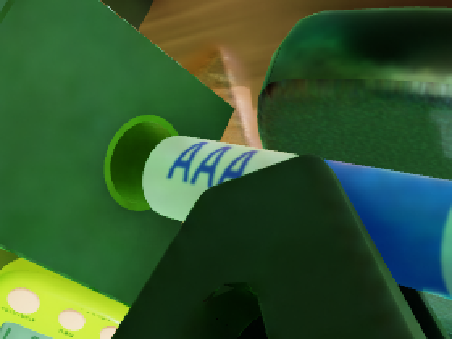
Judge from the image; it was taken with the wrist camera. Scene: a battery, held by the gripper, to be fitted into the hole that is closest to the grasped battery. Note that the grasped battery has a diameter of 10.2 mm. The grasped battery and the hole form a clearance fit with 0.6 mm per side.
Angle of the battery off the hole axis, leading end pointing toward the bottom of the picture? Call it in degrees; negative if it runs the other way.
0.0
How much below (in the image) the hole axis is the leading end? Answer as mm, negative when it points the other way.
+1
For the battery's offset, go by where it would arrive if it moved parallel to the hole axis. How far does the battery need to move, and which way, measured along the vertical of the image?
1 mm toward the top
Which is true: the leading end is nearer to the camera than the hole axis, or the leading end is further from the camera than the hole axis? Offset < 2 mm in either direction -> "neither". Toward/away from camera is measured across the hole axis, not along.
Nearer
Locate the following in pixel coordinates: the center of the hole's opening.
x=145, y=162
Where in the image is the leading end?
x=172, y=175
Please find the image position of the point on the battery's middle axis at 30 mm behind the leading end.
x=360, y=218
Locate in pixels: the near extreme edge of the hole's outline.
x=111, y=155
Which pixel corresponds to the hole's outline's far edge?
x=176, y=169
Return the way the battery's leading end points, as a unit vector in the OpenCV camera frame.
[-0.73, -0.01, 0.69]
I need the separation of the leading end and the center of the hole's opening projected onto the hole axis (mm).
10 mm
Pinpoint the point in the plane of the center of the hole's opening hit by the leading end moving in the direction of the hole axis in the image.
x=128, y=165
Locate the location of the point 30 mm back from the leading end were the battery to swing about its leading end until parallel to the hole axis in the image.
x=359, y=217
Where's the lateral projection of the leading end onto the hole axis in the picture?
x=189, y=172
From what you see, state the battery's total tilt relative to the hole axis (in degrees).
0.4°
